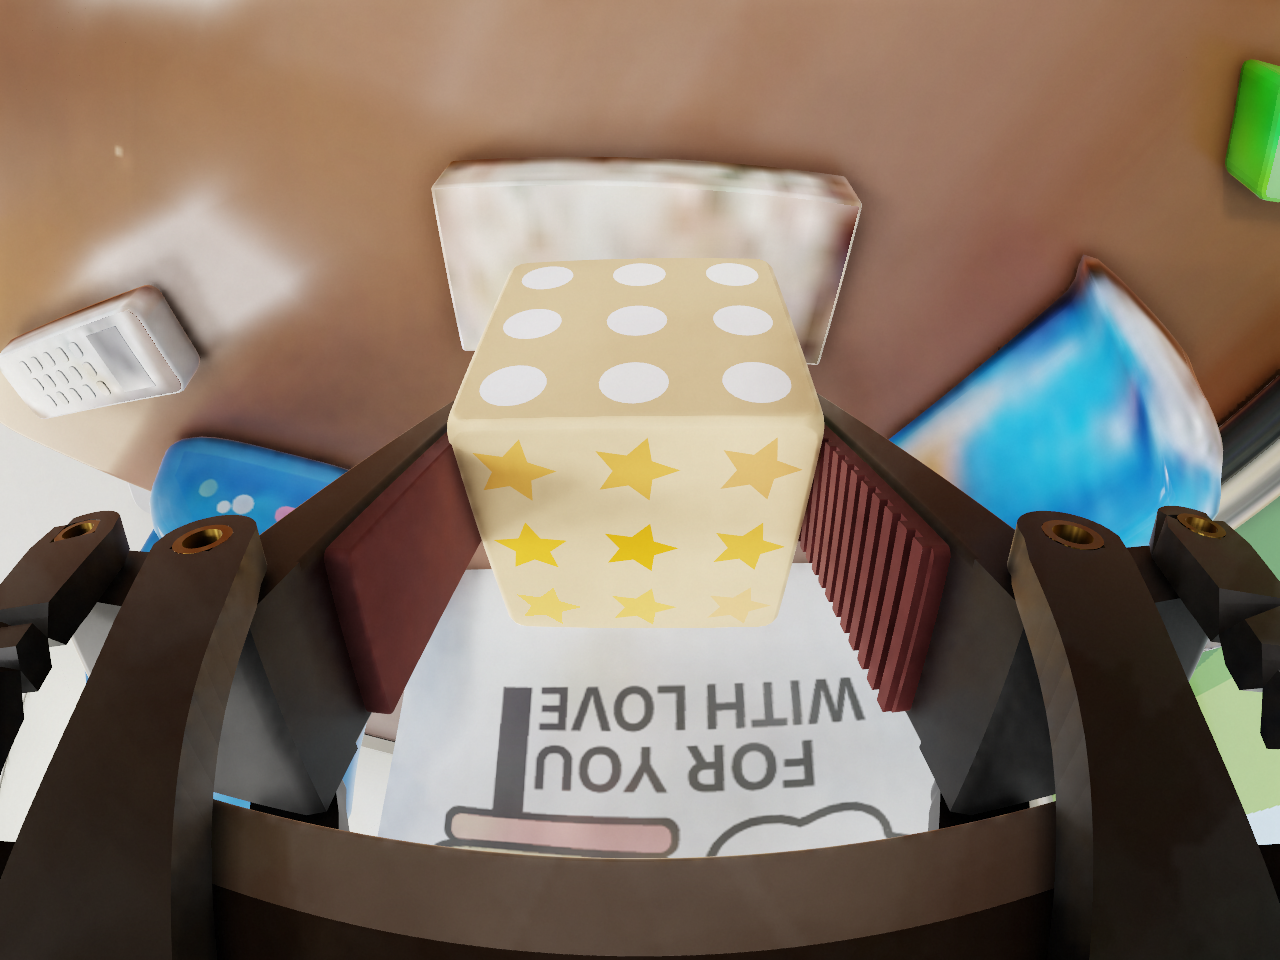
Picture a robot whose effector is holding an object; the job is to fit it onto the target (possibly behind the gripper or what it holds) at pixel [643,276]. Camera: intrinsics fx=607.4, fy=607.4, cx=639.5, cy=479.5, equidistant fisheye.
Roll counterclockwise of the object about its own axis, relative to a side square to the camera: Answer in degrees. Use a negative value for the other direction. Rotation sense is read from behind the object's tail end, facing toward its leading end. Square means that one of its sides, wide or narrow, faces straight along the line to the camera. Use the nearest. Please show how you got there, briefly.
Across its leading end, its midline runs from (528, 365) to (760, 362)
Square to the camera, that would run from (528, 360) to (759, 367)
So it's rolled about 3° counterclockwise
=> 3
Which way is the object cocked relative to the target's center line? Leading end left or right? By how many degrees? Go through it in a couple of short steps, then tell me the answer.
Leading end at (643, 362)
50 mm back along its center line: (639, 521)
If it were straight, that would be at (636, 538)
The difference has a component of 1.7 px right
At about 5.5 px/mm, that's 1.7 / 5.5 = 0.3 mm
Its tail end leans asin(0.3 / 50) = 0° that way
=> 0°
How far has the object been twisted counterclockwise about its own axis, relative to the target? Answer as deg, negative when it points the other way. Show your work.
Across its leading end, its midline runs from (528, 365) to (760, 362)
Matched to the target, that would run from (528, 359) to (759, 368)
So it's rolled about 3° counterclockwise
=> 3
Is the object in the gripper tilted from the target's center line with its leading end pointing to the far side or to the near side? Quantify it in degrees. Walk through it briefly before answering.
If it were straight, the object would be seen about 40° from end-on
It's seen about 34° from end-on
Its tail end leans 40 - 34 = 6° to the near side, so its leading end points to the far side
=> Far side, 6°
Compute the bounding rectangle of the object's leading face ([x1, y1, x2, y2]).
[511, 256, 770, 450]
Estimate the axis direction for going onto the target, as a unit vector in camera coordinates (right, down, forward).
[0.03, -0.78, 0.63]
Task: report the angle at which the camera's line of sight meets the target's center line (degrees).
32°
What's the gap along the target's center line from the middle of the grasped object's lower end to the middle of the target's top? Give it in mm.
38.1 mm
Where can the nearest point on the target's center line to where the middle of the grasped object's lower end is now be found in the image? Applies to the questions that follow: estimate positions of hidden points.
(638, 361)
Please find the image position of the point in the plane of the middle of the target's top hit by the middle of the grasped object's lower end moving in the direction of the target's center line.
(647, 278)
